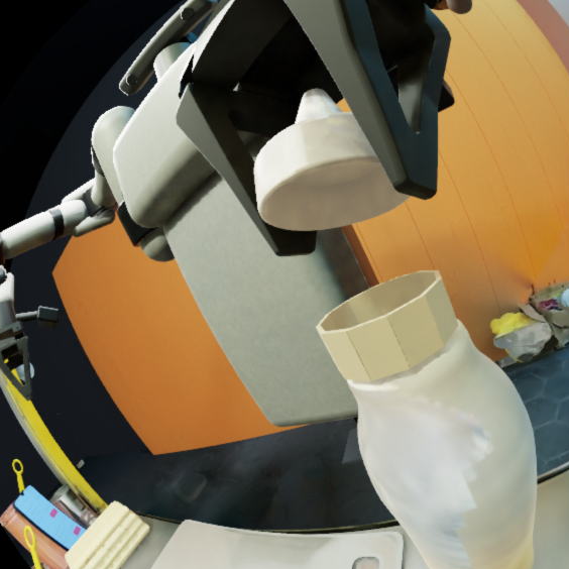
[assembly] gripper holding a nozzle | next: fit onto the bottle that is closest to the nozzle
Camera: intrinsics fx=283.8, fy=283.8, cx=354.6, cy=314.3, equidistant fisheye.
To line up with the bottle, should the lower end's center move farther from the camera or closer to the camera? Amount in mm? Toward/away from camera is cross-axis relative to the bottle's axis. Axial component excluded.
farther, 1 mm
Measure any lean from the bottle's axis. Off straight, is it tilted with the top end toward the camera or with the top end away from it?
Top away
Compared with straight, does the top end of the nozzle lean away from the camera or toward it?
away
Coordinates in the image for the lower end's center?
[338, 205]
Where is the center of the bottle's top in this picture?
[377, 298]
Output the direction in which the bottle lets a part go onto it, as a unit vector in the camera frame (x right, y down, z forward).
[0.42, 0.87, 0.24]
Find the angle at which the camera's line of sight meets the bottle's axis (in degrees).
77 degrees
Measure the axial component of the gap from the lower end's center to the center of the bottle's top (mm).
28 mm
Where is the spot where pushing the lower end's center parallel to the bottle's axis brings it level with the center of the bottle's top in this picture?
[381, 297]
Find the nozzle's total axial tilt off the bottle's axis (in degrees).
22 degrees
